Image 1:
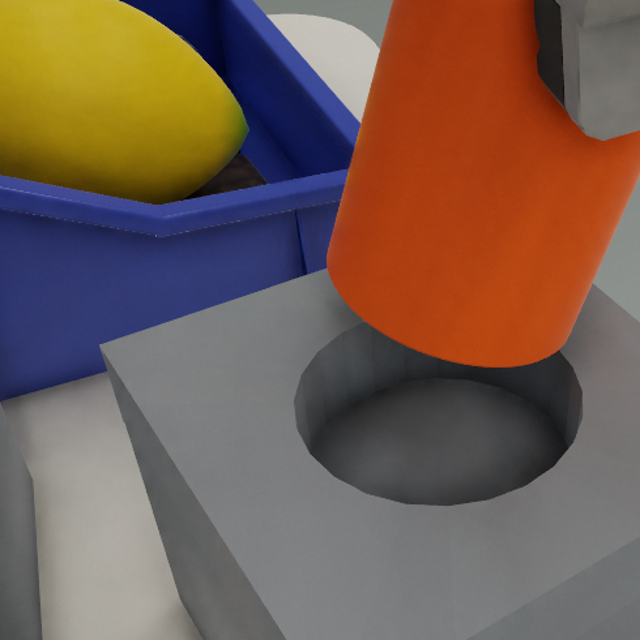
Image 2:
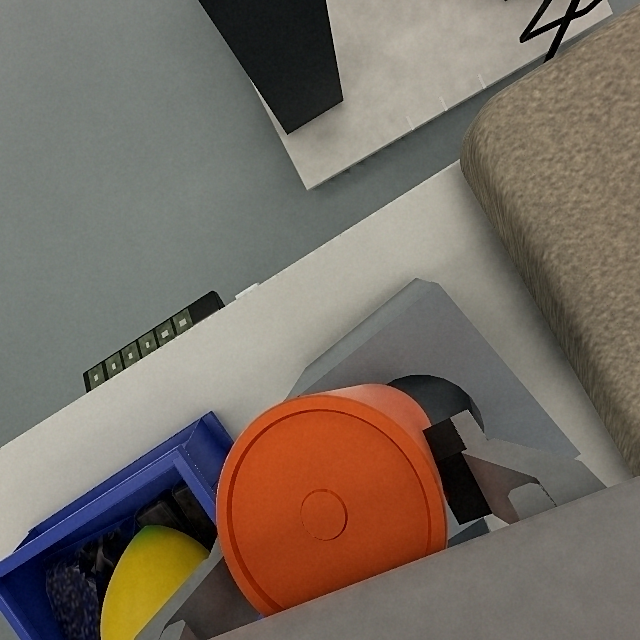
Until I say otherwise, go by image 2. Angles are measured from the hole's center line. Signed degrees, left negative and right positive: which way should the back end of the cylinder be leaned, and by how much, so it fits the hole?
+5°
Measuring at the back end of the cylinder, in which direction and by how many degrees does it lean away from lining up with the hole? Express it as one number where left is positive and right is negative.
+5°
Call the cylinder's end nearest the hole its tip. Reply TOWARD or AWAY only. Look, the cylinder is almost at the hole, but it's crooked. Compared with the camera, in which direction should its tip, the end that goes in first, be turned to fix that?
TOWARD
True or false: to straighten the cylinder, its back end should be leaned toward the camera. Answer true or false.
false
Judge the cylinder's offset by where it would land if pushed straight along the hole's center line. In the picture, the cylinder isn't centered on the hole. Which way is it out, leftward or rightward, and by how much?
Leftward, 20 mm
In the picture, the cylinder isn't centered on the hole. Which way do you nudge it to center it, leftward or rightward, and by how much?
Rightward, 20 mm
